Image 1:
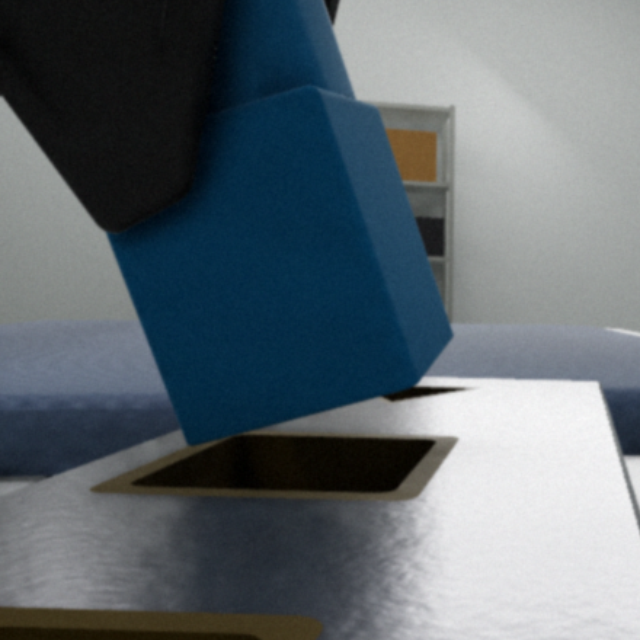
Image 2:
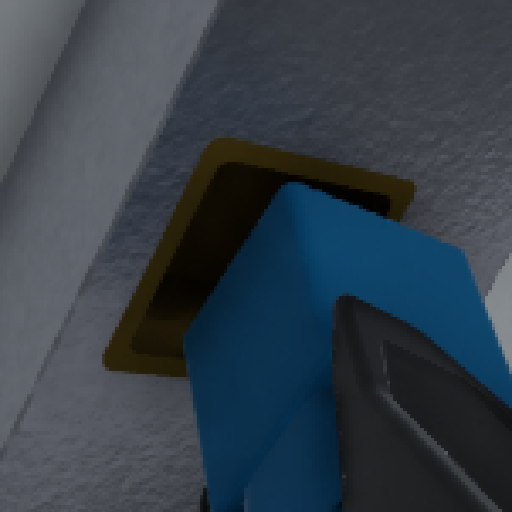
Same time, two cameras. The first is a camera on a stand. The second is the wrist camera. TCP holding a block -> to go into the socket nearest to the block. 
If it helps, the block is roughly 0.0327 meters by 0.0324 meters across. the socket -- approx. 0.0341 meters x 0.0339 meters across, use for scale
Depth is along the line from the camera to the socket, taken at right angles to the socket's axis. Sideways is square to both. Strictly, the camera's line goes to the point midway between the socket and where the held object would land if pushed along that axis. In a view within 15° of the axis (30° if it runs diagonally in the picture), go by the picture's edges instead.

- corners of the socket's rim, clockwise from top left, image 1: (123, 485), (237, 434), (438, 439), (392, 493)

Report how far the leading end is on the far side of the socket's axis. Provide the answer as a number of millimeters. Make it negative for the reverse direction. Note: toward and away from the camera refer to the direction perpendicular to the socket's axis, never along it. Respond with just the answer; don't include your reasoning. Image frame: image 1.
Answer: 1.7
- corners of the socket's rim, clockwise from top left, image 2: (221, 158), (396, 197), (302, 372), (125, 352)
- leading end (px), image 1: (335, 385)
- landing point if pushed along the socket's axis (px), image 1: (336, 455)
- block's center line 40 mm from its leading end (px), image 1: (240, 115)
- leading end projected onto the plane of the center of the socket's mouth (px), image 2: (292, 259)

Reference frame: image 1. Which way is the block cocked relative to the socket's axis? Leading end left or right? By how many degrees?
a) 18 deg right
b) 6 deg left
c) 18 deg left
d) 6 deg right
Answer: a

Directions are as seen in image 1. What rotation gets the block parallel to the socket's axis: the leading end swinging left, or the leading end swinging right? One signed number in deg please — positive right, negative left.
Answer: -18

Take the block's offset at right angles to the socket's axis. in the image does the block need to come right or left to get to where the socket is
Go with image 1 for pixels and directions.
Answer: left

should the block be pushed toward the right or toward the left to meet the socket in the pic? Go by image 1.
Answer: toward the left
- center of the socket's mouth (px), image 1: (303, 459)
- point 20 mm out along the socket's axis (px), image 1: (303, 323)
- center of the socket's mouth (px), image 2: (264, 272)
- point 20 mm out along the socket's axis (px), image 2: (325, 346)
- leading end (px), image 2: (325, 297)

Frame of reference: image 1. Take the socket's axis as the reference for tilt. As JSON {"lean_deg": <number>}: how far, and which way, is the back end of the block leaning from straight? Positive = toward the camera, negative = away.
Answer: {"lean_deg": 2}

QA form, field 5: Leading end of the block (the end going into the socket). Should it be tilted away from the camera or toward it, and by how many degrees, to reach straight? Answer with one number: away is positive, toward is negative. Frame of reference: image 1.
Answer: -2°
